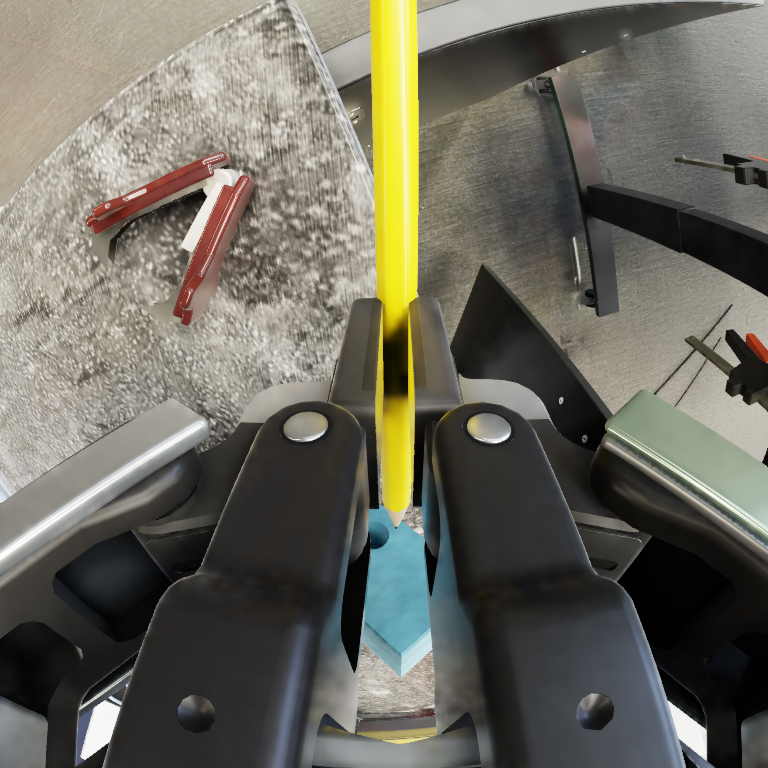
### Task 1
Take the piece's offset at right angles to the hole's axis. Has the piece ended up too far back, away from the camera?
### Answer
Yes
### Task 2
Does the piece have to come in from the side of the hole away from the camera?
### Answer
Yes
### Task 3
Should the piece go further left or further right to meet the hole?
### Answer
left
